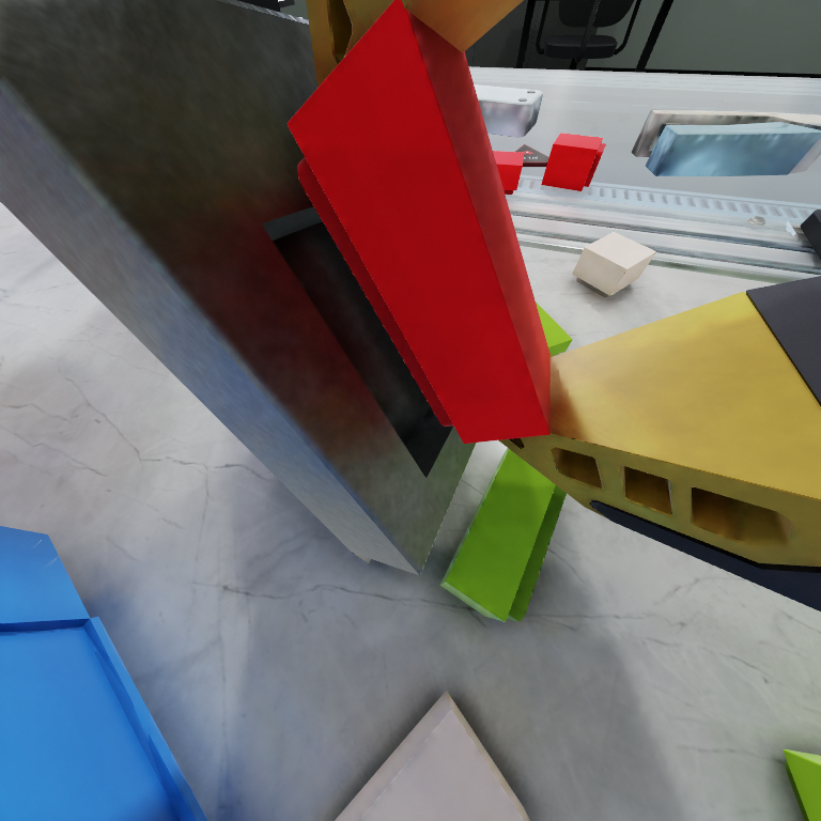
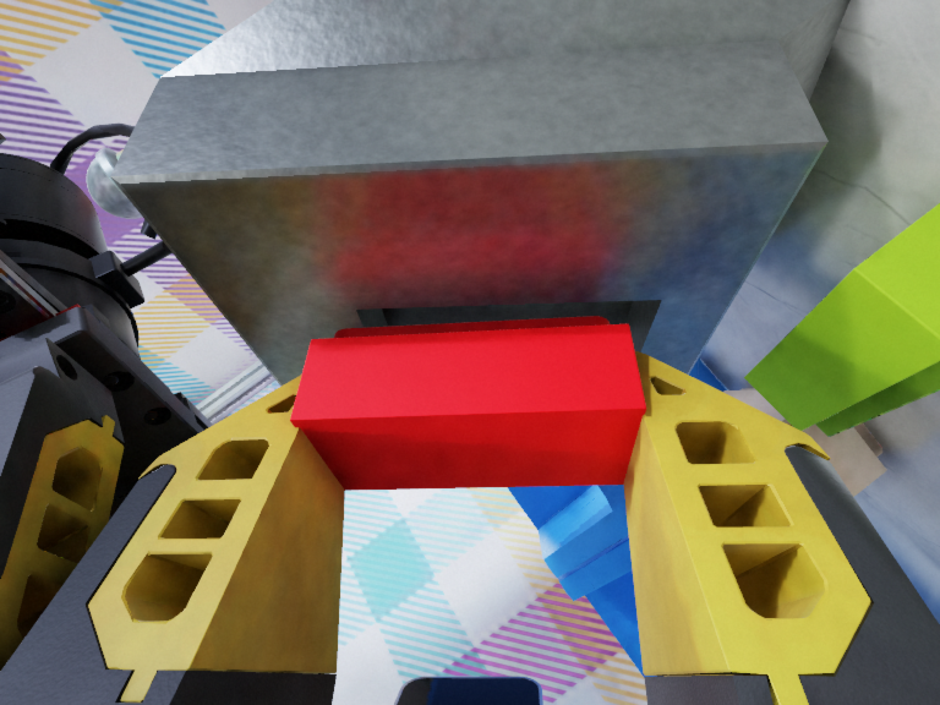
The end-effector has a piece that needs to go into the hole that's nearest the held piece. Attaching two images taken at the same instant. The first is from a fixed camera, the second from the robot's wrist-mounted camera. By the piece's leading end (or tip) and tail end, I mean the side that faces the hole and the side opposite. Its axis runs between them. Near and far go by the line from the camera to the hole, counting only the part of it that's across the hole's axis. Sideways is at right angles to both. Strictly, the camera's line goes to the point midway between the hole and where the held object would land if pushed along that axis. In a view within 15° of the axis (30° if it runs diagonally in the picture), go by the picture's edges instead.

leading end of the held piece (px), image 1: [406, 303]
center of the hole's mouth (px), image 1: [397, 343]
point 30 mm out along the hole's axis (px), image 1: [518, 308]
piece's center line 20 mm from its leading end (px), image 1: [489, 267]
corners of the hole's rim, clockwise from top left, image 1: [261, 223], [365, 189], [465, 402], [426, 478]
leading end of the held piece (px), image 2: [473, 359]
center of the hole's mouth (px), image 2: [506, 344]
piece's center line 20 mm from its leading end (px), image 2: [471, 437]
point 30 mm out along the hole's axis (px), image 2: [510, 467]
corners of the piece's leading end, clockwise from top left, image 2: [330, 328], [611, 313], [599, 387], [363, 396]
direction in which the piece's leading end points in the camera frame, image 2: [0.02, -0.79, 0.61]
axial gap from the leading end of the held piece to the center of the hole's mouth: 0.0056 m
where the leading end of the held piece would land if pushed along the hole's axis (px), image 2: [473, 338]
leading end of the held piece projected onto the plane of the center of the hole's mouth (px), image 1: [389, 310]
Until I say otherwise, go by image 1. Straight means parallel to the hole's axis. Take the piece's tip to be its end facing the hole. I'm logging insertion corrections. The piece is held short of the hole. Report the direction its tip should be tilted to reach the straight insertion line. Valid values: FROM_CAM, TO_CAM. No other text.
FROM_CAM
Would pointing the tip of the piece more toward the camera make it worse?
Yes
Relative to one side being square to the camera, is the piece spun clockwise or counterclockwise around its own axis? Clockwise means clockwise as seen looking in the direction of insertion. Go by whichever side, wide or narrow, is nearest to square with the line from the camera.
counterclockwise
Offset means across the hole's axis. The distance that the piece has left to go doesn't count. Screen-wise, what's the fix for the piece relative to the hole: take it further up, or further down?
Take it further down on the screen.
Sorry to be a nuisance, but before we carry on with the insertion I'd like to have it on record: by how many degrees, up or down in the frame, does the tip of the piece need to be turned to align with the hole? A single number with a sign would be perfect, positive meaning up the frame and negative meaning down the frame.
+2.3°
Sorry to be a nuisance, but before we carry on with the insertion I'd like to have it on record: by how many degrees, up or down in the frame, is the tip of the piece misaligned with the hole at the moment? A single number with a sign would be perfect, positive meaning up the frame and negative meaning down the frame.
-2.3°
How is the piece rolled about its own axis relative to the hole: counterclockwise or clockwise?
counterclockwise
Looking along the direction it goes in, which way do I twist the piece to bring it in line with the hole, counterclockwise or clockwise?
Twist it 2.2° clockwise.
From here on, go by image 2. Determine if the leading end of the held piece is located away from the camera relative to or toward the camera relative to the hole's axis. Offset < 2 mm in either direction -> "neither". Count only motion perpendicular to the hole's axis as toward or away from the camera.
toward
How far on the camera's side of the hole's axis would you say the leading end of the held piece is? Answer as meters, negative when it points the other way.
0.0027
